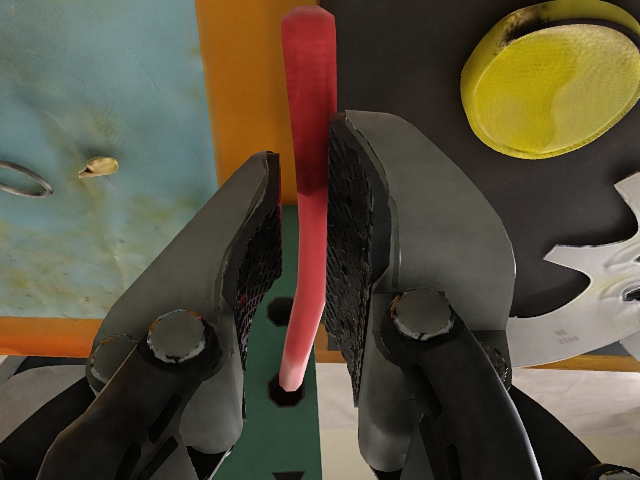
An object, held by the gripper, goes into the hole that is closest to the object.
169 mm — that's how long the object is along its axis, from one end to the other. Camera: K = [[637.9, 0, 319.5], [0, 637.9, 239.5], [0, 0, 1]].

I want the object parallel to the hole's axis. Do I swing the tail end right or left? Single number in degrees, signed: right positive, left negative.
0
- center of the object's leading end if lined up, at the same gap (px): (286, 379)
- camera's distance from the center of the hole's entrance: 25.7 cm
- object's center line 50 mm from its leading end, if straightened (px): (292, 313)
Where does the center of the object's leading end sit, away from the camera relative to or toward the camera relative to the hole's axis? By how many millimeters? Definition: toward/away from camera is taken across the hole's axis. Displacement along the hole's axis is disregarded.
0.0 mm
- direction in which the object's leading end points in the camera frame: [-0.05, 0.51, 0.86]
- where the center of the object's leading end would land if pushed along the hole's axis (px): (290, 389)
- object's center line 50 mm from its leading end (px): (292, 328)
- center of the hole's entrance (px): (286, 389)
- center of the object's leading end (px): (290, 379)
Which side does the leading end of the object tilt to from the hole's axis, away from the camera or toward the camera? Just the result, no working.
away
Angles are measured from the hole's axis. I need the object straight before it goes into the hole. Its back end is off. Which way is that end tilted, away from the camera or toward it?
Toward the camera.
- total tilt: 6 degrees
